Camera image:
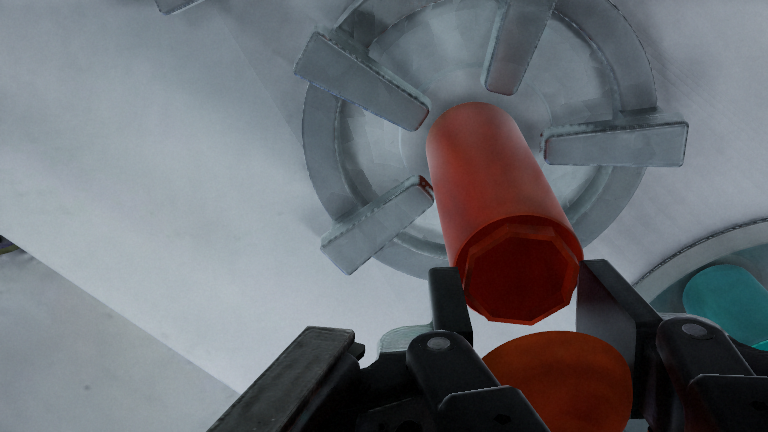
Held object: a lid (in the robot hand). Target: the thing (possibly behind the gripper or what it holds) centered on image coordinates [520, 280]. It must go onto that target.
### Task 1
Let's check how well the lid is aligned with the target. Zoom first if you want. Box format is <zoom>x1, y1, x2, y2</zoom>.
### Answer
<zoom>370, 82, 720, 432</zoom>
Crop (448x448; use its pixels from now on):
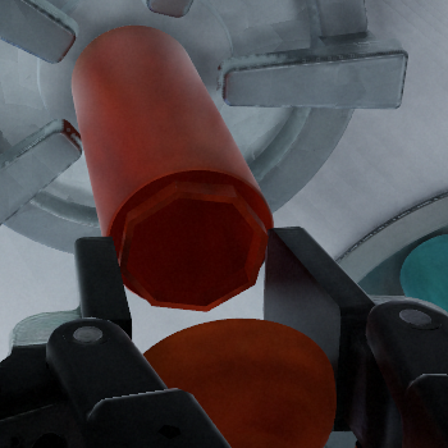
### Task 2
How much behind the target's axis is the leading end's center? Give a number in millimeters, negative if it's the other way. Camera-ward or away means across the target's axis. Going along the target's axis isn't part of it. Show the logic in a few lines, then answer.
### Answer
Leading end at [224, 396], target at [193, 253]
Gap along the axis ≈ 34.6 mm
Pushed straight on, it lands at [194, 272]
Its miss has a component of 18.2 px away from the viewer
Scale that way ≈ 4.12 px/mm
Offset = 18.2 / 4.12 = 4.4 mm
Final answer: +4.4
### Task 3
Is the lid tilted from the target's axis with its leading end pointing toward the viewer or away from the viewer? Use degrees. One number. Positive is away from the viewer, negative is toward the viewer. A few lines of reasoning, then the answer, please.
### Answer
If it were straight, the lid would be seen about 45° from end-on
It's seen about 48° from end-on
Its rear end leans 48 - 45 = 3° away from the viewer, so its leading end points toward the viewer
Final answer: -3
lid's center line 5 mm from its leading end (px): [230, 420]
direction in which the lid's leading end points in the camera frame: [0.00, -0.53, 0.85]
